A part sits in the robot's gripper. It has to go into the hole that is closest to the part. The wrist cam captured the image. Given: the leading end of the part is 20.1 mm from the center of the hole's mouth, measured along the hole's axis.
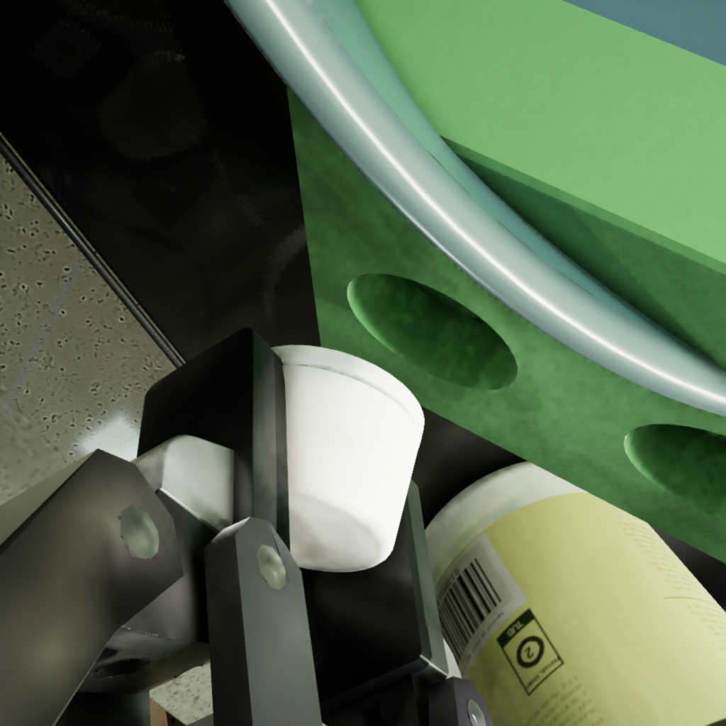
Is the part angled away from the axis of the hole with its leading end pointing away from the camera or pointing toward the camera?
away
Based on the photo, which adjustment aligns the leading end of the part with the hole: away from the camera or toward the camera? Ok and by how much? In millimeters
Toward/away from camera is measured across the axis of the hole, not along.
away, 2.9 mm
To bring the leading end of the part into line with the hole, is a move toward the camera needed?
no
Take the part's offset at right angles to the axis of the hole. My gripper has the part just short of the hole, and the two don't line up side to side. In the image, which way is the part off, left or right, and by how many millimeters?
Left, 8.4 mm
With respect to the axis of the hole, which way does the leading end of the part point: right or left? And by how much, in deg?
left, 12 deg
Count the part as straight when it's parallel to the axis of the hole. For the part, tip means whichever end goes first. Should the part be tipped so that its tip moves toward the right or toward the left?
Its tip should move toward the right.
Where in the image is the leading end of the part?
x=330, y=402
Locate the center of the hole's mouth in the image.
x=429, y=334
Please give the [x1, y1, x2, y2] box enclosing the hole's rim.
[347, 273, 517, 389]
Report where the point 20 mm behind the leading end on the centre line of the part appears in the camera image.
x=292, y=515
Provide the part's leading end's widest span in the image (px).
194 px
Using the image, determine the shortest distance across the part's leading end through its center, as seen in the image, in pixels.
98 px
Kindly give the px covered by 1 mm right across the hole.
5.9
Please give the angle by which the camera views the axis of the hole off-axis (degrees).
67 deg
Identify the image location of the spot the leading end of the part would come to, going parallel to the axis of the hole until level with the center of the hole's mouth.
x=390, y=303
